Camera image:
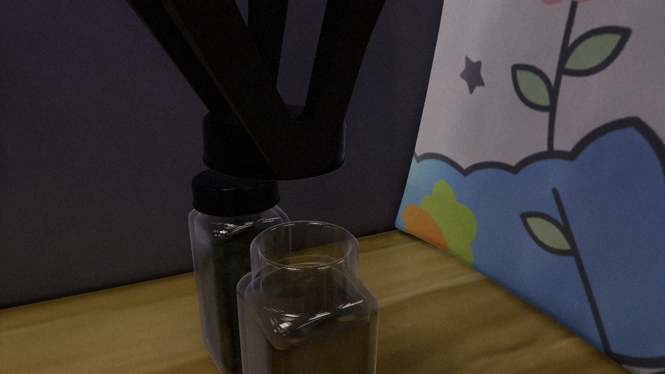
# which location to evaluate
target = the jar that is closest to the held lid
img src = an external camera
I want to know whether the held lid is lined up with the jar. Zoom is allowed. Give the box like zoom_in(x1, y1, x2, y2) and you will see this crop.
zoom_in(100, 60, 380, 340)
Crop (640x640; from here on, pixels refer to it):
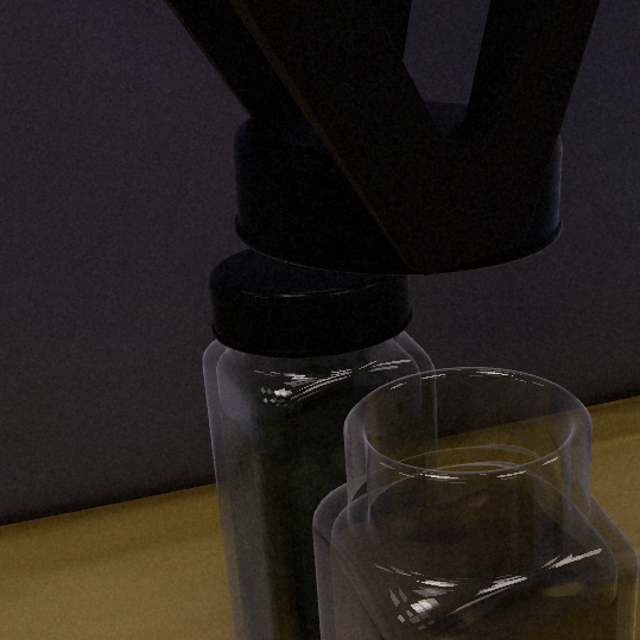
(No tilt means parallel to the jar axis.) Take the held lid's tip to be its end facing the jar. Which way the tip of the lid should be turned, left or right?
It should be turned to the right.
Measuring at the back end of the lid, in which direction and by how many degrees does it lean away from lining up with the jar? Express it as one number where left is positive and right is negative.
-2°
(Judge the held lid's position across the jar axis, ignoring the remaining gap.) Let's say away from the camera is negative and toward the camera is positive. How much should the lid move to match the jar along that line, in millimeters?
-4.2 mm
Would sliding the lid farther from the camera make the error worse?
No
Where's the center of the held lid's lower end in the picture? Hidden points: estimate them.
(402, 223)
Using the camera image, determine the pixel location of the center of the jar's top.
(468, 415)
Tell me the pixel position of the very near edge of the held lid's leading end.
(397, 276)
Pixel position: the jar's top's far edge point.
(464, 364)
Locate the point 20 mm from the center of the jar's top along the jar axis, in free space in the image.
(467, 291)
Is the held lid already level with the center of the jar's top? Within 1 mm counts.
No
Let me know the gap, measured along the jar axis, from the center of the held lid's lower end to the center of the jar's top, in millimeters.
31.6
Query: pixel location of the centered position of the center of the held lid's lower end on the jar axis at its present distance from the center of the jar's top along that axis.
(466, 214)
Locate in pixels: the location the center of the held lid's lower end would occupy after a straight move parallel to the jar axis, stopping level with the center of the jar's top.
(409, 430)
